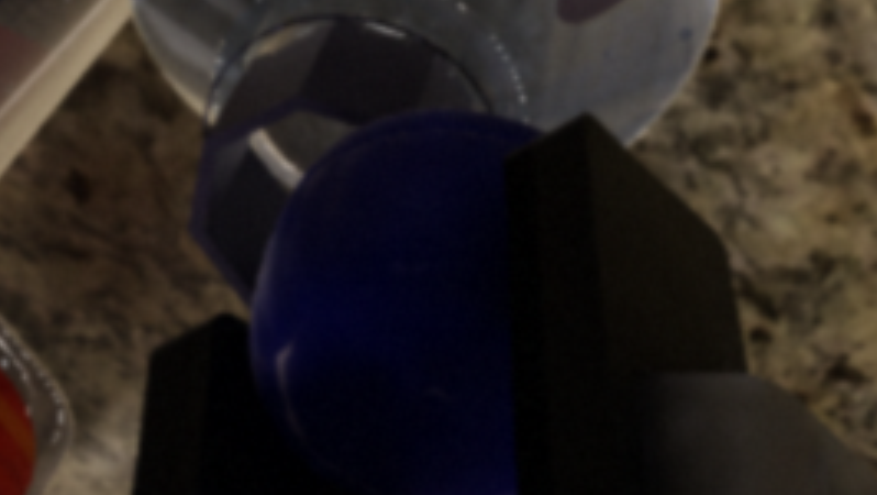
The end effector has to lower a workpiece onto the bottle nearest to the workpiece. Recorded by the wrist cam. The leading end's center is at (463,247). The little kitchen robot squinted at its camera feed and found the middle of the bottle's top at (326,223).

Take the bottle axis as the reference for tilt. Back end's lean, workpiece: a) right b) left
a

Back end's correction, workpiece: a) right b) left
b

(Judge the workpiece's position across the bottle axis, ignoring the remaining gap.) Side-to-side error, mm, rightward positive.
12 mm

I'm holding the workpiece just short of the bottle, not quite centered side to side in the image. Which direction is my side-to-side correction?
Leftward.

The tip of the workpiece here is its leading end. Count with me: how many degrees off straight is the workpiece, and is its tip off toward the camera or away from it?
5 degrees, toward the camera.

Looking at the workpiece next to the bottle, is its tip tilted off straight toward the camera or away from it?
Its tip is tilted off toward the camera.

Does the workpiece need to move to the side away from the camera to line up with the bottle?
Yes

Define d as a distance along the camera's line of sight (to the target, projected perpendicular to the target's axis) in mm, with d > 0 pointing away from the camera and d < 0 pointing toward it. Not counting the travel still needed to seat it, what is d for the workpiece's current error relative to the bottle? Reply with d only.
-5
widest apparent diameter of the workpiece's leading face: 350 px
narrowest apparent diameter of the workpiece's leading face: 271 px
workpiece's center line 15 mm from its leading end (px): (440,361)
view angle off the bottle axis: 35°
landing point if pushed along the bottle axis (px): (470,219)
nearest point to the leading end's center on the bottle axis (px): (314,251)
